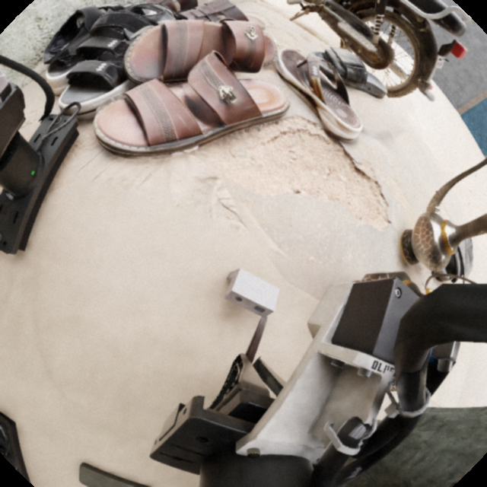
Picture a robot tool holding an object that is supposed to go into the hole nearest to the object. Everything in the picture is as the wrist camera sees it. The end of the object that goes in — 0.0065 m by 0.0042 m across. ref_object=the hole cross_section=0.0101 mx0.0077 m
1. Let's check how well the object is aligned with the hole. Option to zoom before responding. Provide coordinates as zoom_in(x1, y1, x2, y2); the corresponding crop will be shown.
zoom_in(220, 270, 320, 370)
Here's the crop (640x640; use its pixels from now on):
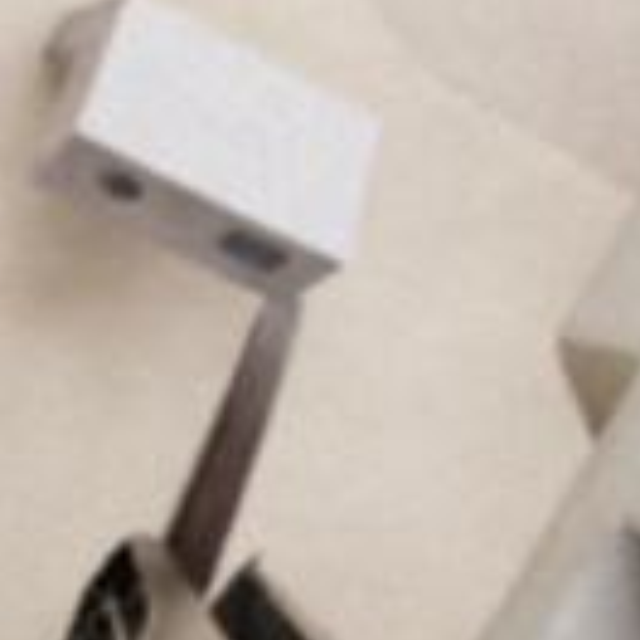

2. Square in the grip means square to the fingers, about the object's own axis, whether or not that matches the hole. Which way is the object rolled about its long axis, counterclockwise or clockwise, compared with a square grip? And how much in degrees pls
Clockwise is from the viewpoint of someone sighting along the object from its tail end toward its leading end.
Hard to tell from this view: probably between 26° clockwise and 24° counterclockwise. I'd look again from closer, or from another side.

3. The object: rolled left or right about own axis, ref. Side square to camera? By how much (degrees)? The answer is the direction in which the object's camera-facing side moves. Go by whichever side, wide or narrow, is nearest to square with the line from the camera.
Hard to tell from this view: somewhere between 11° left and 39° right. A closer look or another angle would help.

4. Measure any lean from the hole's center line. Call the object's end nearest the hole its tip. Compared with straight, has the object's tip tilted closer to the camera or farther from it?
Closer to the camera.

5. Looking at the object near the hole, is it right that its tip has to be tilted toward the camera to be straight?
No

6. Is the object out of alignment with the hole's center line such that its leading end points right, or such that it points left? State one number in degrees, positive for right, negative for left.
+5

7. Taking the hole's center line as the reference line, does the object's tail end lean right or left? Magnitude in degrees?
left, 5°

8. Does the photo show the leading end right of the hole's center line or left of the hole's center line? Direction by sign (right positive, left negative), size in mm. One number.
+6.7

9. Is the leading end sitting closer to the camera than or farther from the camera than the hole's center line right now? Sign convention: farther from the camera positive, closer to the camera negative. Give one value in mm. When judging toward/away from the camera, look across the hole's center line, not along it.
+2.0

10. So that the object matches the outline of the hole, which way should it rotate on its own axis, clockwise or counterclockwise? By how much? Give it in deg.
Can't tell exactly from this view: probably between 11° clockwise and 39° counterclockwise. A closer look or another angle would help.
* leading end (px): (288, 294)
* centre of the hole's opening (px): (251, 251)
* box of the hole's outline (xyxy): [209, 227, 293, 274]
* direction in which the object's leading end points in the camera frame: [0.37, -0.78, 0.51]
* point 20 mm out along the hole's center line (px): (216, 372)
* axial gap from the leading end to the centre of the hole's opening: 4.3 mm
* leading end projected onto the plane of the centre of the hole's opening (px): (294, 269)
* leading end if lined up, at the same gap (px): (244, 276)
